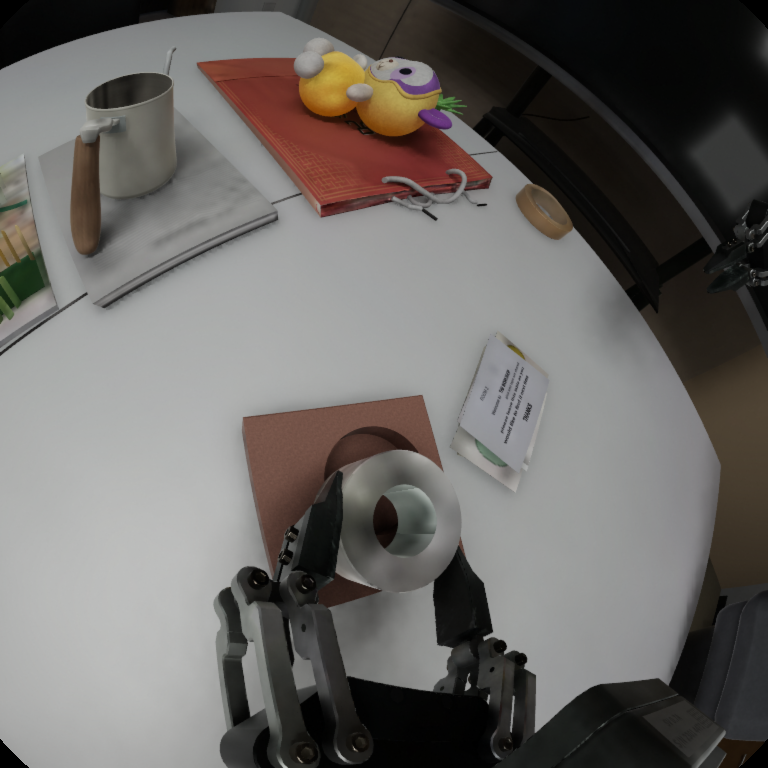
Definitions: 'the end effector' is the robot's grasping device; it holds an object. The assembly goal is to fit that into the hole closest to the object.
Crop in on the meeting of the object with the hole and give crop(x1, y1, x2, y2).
crop(190, 340, 510, 660)
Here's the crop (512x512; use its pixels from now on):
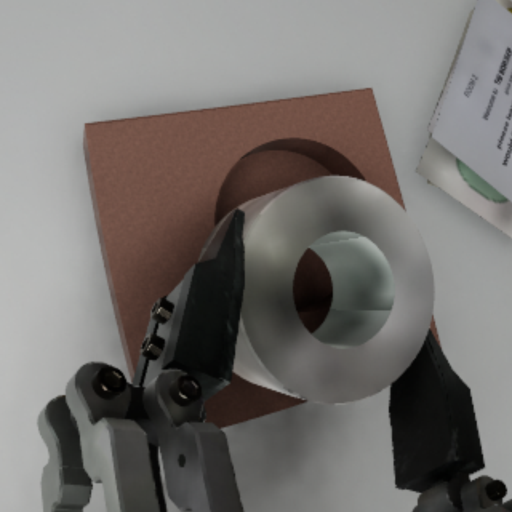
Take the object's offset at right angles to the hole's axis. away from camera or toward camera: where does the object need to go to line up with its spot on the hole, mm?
away from camera, 18.9 mm
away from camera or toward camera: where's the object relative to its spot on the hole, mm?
toward camera, 18.9 mm
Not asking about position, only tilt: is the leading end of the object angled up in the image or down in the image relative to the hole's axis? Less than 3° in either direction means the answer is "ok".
ok
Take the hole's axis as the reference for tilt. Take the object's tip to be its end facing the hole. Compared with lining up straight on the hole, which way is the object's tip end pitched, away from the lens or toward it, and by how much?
Toward the lens, 7°
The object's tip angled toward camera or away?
toward
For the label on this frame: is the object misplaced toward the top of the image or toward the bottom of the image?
Bottom
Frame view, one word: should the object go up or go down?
up
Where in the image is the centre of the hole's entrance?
[301, 223]
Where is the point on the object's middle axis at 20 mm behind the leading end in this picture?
[322, 290]
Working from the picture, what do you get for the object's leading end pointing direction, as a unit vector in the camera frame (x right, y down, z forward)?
[-0.49, 0.33, 0.80]
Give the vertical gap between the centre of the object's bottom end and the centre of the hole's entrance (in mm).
24.2 mm
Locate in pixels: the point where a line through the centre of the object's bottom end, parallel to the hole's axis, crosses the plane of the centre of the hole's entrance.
[264, 291]
